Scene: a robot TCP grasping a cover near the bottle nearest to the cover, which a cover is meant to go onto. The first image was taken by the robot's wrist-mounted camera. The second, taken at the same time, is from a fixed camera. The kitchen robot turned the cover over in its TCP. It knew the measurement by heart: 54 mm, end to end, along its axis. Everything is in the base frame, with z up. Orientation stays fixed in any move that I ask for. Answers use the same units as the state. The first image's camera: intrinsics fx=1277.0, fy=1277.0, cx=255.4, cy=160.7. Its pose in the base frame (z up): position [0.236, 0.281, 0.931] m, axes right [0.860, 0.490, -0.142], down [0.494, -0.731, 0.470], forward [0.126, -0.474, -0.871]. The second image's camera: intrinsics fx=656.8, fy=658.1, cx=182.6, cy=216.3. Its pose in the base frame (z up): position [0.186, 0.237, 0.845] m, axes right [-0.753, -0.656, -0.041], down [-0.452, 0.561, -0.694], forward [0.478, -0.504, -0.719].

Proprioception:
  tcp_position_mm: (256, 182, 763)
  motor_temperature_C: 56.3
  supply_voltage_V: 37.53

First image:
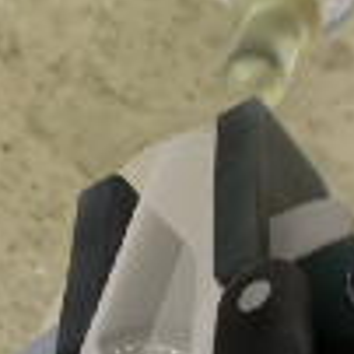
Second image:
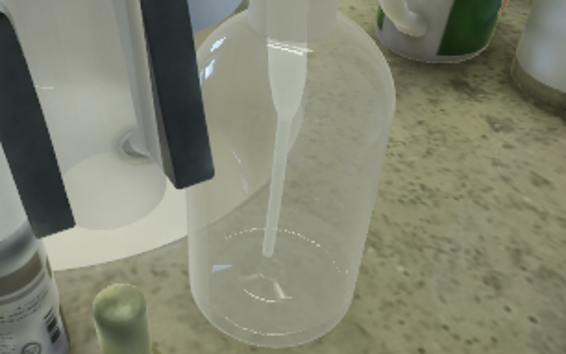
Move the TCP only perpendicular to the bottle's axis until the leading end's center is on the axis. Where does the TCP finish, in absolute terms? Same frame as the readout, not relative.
(255, 185, 763)
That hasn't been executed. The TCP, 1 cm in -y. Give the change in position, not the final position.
(0, -10, 0)
